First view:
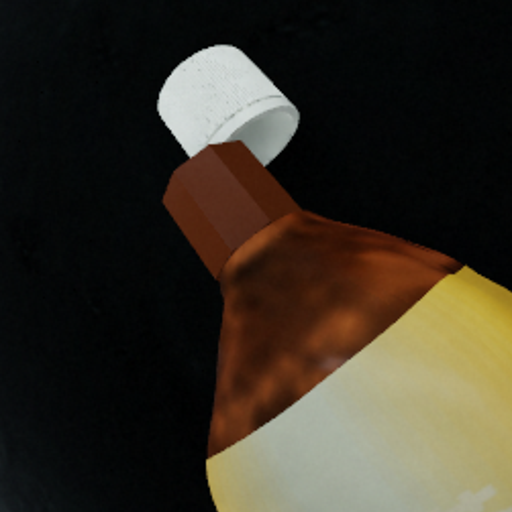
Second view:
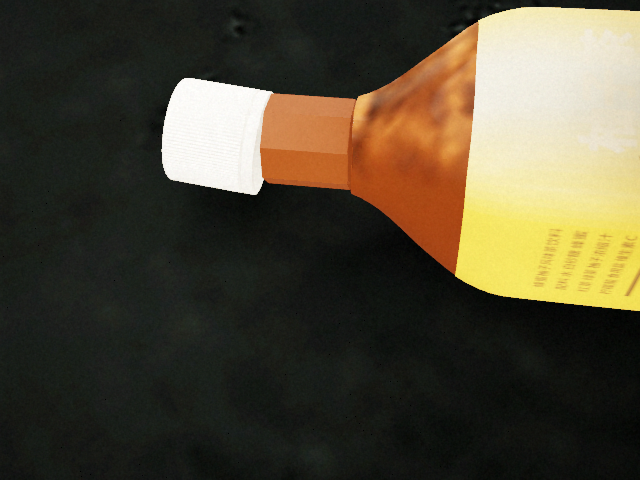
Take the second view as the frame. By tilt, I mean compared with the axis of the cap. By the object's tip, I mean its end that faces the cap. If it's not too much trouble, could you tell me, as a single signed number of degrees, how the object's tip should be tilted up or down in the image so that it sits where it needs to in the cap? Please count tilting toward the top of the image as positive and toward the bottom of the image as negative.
+5°
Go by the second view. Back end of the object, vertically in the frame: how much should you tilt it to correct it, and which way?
5°, down
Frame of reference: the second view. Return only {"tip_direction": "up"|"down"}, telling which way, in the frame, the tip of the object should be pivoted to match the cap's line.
{"tip_direction": "up"}
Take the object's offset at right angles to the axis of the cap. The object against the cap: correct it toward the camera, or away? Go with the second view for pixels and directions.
away
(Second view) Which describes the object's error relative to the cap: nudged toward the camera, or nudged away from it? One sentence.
It's nudged toward the camera.
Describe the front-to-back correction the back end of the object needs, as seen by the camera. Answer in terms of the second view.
Leaning away from the camera
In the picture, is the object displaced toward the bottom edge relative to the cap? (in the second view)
No
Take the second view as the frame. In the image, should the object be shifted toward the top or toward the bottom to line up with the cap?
Toward the bottom
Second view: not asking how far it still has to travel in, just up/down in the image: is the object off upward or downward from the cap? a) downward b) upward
b
